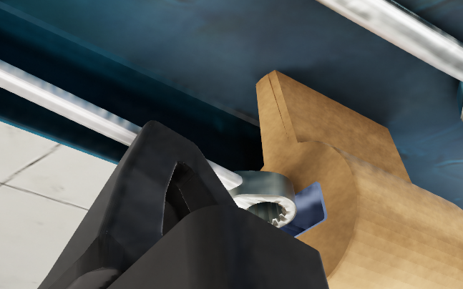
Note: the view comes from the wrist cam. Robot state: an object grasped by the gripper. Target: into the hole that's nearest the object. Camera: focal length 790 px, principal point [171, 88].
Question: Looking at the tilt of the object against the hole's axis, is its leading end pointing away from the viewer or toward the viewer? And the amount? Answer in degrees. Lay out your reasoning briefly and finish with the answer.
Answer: Leading end at [285, 212]
50 mm back along its center line: [134, 142]
If it were straight, that would be at [135, 154]
The difference has a component of 6.0 px away from the viewer
At about 2.25 px/mm, that's 6.0 / 2.25 = 2.7 mm
Its rear end leans asin(2.7 / 50) = 3° that way, so its leading end points toward the viewer
Answer: 3° toward
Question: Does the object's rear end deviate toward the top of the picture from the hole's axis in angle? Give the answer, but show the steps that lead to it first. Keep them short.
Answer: Leading end at [285, 212]
50 mm back along its center line: [134, 142]
If it were straight, that would be at [135, 154]
The difference has a component of 10.3 px toward the top of the picture
At about 4.32 px/mm, that's 10.3 / 4.32 = 2.4 mm
Its rear end leans asin(2.4 / 50) = 3° that way, so its leading end points toward the bottom of the picture
Answer: Yes
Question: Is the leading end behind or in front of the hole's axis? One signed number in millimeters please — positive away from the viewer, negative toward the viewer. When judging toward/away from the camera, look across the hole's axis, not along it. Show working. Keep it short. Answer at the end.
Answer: Leading end at [285, 212], hole at [293, 217]
Gap along the axis ≈ 1.2 mm
Pushed straight in, it lands at [288, 213]
Its miss has a component of 5.3 px away from the viewer
Scale that way ≈ 2.67 px/mm
Offset = 5.3 / 2.67 = 2.0 mm
Answer: 2.0
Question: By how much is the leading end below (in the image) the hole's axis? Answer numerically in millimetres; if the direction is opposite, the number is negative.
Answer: -0.5
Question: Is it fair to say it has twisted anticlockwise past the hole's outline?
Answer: Yes
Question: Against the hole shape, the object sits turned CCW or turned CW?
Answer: CCW
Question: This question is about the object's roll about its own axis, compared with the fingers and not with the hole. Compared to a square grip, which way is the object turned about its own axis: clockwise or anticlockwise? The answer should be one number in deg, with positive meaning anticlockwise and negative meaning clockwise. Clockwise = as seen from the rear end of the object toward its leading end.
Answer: -8
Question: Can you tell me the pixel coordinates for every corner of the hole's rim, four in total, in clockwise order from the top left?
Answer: [263, 215], [316, 182], [325, 218], [270, 250]
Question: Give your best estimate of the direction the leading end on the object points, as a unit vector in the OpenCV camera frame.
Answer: [0.78, 0.40, 0.48]
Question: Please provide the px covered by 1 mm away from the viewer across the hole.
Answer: 2.7
